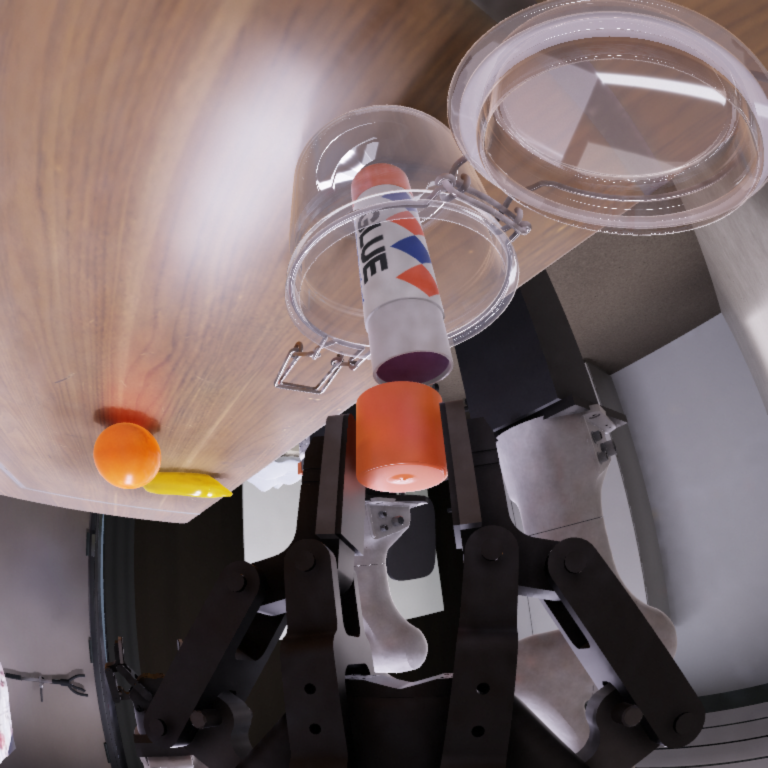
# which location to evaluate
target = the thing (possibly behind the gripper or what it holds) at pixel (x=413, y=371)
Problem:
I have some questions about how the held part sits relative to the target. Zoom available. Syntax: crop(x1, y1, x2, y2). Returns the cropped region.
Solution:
crop(300, 310, 520, 530)
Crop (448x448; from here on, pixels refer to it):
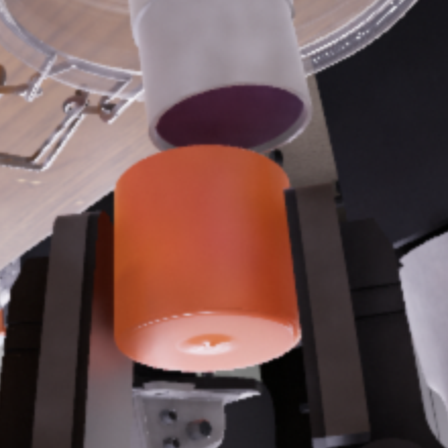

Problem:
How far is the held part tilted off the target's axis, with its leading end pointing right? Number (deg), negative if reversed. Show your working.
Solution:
Leading end at [201, 193]
20 mm back along its center line: [208, 313]
If it were straight, that would be at [219, 317]
The difference has a component of 9.9 px left
At about 6.93 px/mm, that's 9.9 / 6.93 = 1.4 mm
Its back end leans asin(1.4 / 20) = 4° that way, so its leading end points right
Answer: 4

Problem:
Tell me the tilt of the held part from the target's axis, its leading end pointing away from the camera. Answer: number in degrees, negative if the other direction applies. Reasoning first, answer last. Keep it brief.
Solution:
If it were straight, the held part would be seen about 67° from end-on
It's seen about 60° from end-on
Its back end leans 67 - 60 = 7° closer to the camera, so its leading end points farther from the camera
Answer: 7

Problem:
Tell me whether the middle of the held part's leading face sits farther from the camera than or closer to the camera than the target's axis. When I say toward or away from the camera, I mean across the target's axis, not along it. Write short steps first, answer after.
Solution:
Leading end at [201, 193], target at [231, 126]
Gap along the axis ≈ 7.1 mm
Pushed straight on, it lands at [196, 152]
Its miss has a component of 21.1 px farther from the camera
Scale that way ≈ 2.94 px/mm
Offset = 21.1 / 2.94 = 7.2 mm
Answer: farther
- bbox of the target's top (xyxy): [148, 81, 313, 163]
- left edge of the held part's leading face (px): [115, 200]
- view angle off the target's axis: 62 degrees
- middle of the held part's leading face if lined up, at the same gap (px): [238, 168]
